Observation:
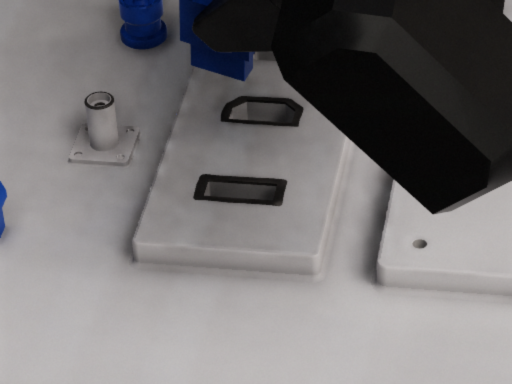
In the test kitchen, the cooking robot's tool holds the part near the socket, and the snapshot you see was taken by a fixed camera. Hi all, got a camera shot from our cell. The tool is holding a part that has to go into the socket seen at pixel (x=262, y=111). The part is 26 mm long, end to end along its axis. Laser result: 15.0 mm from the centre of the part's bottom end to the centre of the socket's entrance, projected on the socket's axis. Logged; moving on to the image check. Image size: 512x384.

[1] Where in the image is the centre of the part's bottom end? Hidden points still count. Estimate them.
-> x=223, y=64
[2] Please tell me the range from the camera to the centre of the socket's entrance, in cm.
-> 57.7 cm
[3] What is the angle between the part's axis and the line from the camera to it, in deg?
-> 48 deg
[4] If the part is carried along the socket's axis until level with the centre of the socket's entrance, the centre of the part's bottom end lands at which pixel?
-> x=226, y=107
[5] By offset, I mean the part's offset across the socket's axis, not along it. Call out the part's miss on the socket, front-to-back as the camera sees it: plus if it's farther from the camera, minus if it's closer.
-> +3 mm
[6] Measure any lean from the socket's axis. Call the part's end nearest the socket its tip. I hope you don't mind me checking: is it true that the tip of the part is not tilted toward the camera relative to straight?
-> Yes
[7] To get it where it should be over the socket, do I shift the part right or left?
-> right
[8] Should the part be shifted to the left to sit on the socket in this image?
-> No
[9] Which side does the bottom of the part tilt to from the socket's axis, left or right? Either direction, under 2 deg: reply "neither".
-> left
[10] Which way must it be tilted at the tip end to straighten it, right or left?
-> right
